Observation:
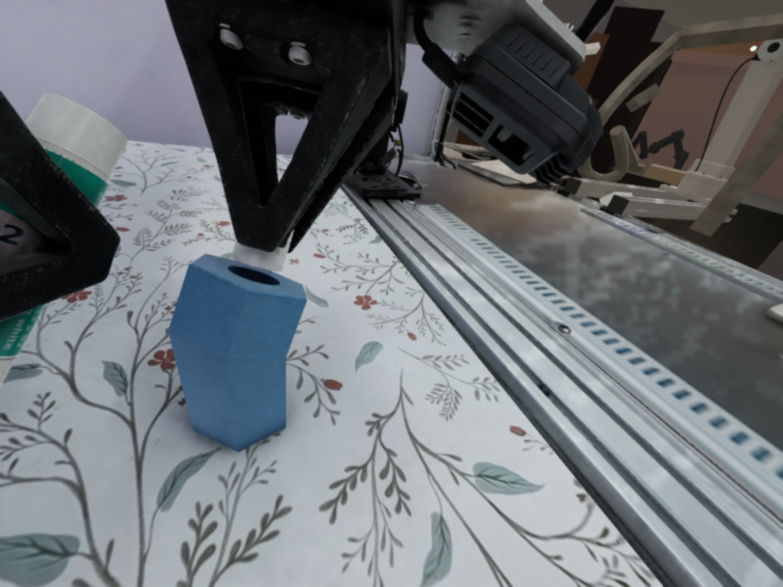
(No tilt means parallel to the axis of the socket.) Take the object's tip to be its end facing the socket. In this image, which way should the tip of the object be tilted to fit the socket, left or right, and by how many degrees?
Left, 3 degrees

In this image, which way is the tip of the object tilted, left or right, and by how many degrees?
Right, 3 degrees
